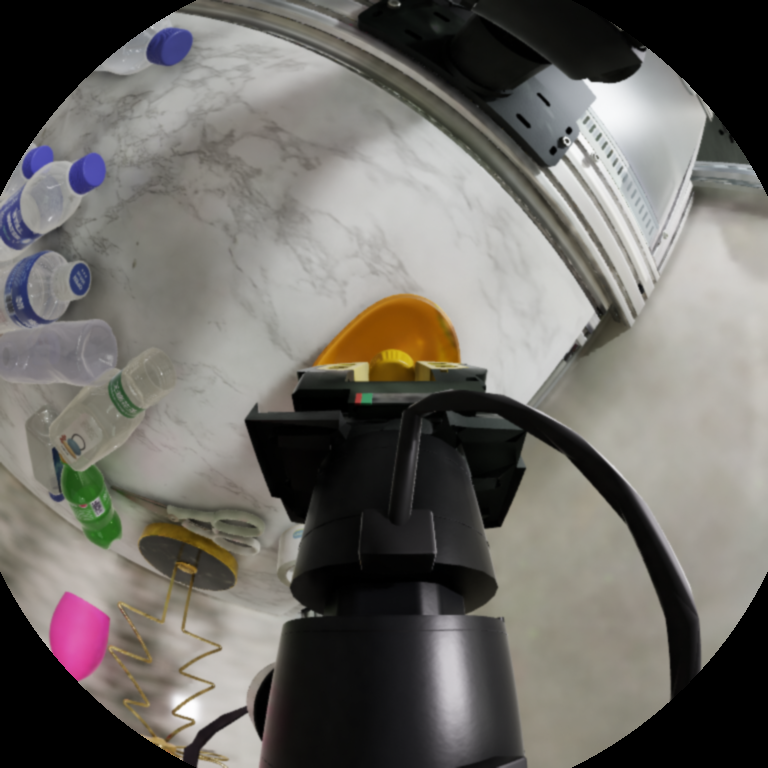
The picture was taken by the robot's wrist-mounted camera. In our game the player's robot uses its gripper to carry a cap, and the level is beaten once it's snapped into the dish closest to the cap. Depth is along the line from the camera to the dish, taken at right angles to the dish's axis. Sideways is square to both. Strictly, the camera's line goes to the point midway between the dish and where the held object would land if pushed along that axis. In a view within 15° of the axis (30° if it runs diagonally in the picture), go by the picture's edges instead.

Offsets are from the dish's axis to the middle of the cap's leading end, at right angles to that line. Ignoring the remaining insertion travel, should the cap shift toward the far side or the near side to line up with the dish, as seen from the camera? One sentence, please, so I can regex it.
It should shift toward the far side.
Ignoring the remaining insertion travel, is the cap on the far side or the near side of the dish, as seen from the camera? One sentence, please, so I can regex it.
It is on the near side.
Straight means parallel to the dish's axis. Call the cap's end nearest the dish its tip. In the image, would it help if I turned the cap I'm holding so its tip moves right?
No
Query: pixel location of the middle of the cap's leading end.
[391, 368]
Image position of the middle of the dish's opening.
[391, 376]
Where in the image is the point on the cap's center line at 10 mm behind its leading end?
[391, 377]
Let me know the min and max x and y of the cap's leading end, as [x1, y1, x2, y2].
[368, 349, 414, 386]
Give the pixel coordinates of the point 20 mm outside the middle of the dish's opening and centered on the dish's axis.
[397, 389]
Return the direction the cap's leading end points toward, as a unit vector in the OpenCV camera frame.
[0.02, -0.61, 0.79]
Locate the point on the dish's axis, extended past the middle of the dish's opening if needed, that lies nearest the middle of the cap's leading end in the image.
[393, 380]
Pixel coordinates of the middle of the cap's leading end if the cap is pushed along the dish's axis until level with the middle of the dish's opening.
[390, 365]
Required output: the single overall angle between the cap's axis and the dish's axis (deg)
15
